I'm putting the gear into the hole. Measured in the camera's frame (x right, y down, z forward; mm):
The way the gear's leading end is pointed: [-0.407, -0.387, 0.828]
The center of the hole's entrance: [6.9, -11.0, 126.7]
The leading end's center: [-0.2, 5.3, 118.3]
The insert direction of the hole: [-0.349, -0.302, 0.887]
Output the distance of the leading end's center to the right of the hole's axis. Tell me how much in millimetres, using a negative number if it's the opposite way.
-11.3

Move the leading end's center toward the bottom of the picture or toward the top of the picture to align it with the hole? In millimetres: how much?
up, 12.7 mm

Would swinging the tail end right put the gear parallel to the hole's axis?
no

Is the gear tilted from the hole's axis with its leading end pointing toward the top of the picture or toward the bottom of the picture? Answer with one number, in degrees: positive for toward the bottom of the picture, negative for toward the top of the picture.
-6
